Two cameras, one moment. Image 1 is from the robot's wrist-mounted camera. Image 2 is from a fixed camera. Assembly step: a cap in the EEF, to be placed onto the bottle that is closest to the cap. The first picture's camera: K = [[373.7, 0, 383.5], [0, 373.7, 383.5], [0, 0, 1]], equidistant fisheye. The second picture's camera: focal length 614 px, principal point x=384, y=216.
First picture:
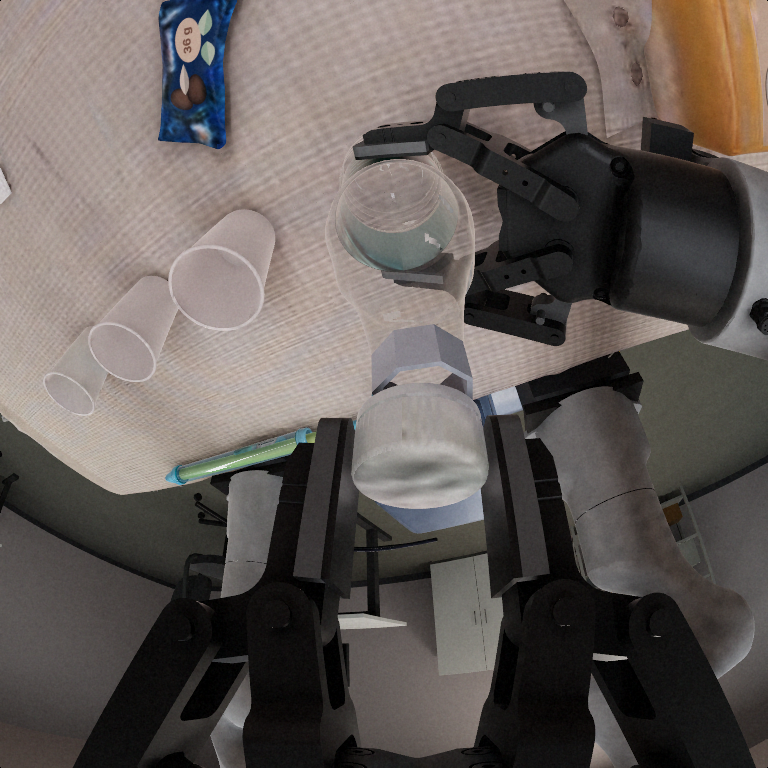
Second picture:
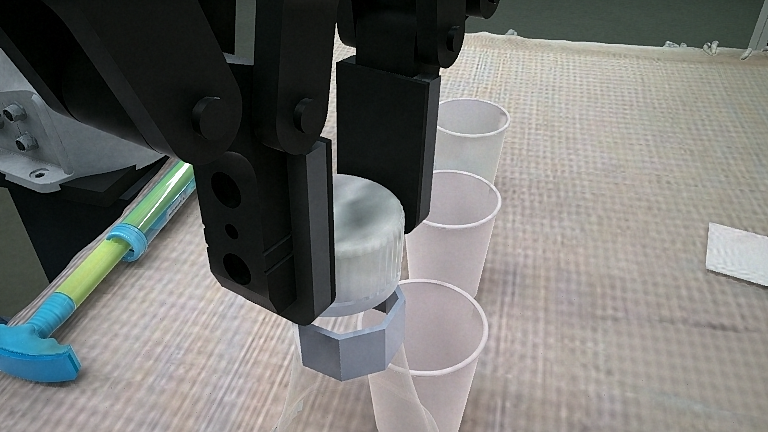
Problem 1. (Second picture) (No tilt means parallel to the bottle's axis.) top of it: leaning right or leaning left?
right
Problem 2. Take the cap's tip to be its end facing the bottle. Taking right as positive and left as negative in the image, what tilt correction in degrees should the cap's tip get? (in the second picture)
2.5°
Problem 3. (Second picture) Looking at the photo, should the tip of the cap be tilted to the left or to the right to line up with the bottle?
To the right.
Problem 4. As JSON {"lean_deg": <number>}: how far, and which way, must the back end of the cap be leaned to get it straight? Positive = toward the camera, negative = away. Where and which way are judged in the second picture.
{"lean_deg": 3.0}
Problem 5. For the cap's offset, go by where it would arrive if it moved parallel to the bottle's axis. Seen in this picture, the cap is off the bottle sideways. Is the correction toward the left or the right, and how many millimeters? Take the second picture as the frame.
Toward the right, 3.0 mm
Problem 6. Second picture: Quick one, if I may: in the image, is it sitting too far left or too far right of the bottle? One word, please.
left
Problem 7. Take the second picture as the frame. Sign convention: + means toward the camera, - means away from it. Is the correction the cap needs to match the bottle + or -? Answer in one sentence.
The correction is +.
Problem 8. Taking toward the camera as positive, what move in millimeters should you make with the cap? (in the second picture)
4.6 mm
